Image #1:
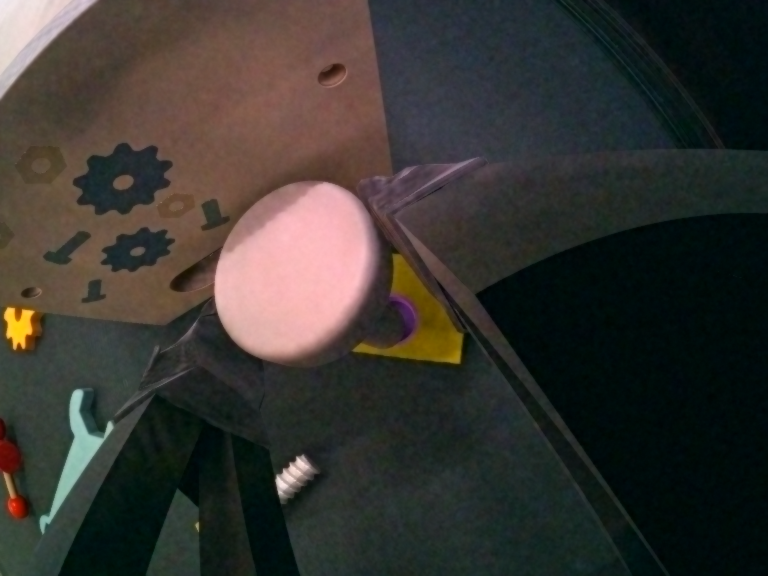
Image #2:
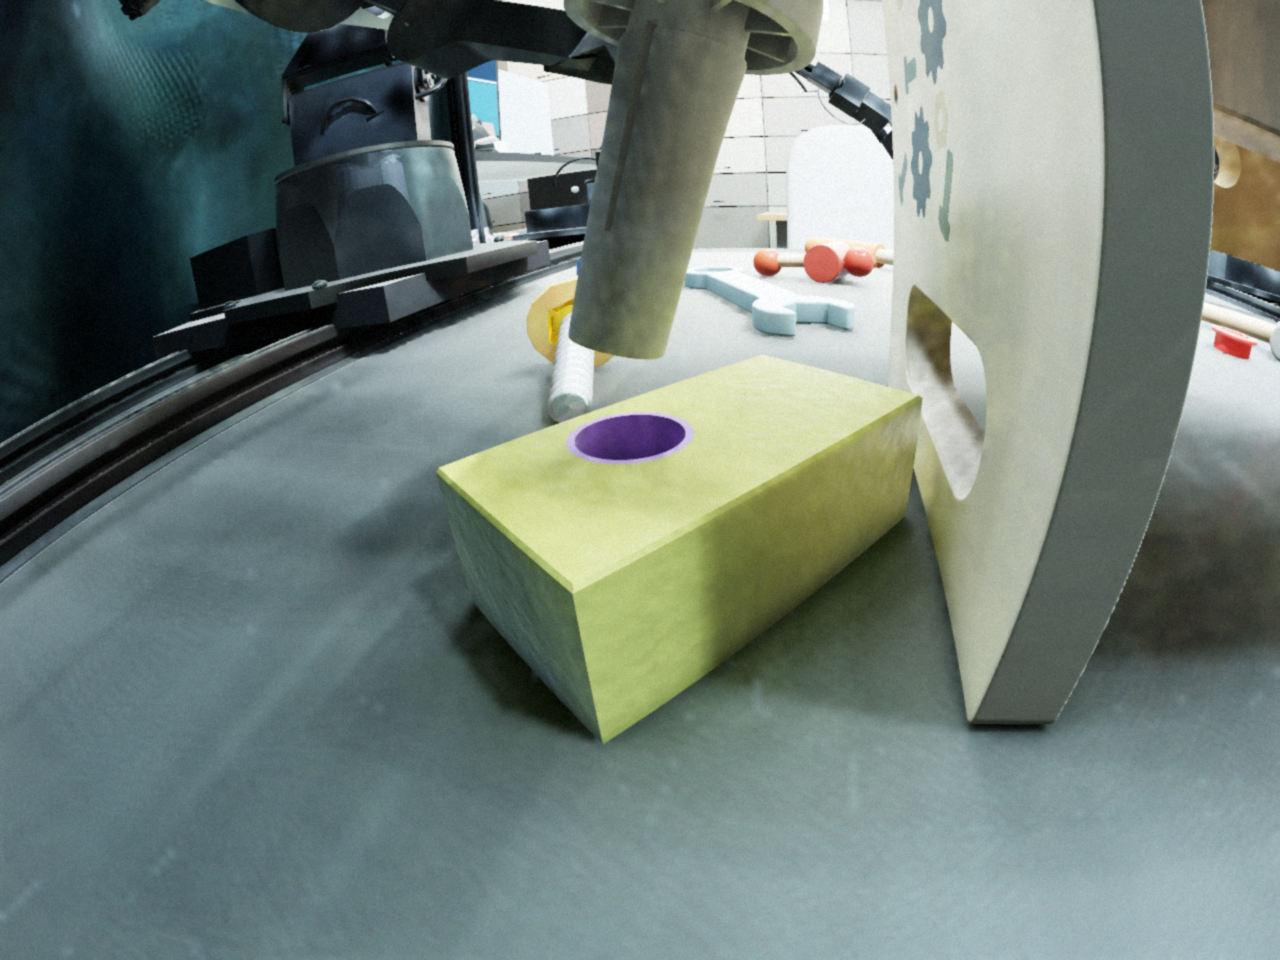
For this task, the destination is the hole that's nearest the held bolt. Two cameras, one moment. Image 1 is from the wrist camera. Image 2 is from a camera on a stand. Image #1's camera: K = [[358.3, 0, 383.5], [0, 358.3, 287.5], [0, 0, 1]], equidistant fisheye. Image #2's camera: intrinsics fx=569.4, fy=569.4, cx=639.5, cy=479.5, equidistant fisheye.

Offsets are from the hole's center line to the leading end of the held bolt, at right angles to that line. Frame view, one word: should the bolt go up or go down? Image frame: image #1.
up
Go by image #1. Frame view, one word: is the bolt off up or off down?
down
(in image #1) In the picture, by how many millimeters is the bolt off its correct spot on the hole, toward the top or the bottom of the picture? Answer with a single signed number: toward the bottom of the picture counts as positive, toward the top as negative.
+3.0 mm
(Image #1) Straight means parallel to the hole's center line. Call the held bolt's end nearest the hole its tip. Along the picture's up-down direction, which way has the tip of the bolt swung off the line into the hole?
Downward
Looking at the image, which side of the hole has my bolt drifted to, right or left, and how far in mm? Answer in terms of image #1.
Left, 1.8 mm
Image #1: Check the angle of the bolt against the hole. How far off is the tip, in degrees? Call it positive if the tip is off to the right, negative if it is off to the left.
+14°
